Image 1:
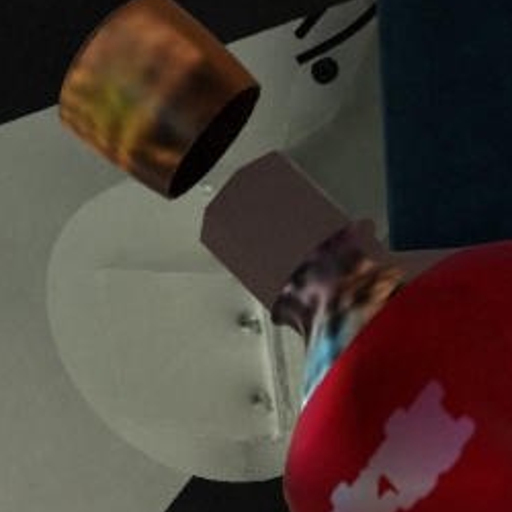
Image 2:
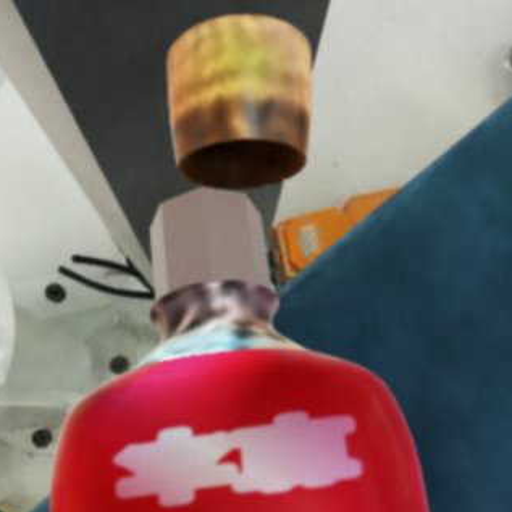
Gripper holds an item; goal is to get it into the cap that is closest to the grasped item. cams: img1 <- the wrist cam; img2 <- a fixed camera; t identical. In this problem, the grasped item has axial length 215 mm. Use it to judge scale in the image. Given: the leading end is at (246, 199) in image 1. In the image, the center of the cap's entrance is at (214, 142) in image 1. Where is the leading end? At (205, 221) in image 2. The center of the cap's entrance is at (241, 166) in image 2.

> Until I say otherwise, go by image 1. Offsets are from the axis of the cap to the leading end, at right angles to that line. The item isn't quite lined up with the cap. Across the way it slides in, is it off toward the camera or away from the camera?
away

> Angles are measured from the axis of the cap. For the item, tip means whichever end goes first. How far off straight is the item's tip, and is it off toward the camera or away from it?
17°, away from the camera

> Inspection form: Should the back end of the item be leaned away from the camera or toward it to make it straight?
The back end should be leaned 17° away from the camera.

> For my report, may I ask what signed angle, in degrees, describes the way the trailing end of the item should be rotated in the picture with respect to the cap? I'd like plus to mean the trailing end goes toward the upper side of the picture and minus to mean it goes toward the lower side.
+4°

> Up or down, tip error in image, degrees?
Up 4°

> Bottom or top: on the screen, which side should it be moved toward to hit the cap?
top
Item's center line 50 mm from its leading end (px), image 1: (426, 374)
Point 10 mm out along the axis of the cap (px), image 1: (256, 176)
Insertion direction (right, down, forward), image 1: [-0.77, -0.63, -0.05]
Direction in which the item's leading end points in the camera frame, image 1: [-0.69, -0.68, 0.24]
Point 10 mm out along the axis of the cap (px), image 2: (243, 212)
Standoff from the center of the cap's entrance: 10.1 mm
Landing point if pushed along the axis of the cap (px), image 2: (203, 177)
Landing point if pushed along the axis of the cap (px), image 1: (207, 167)
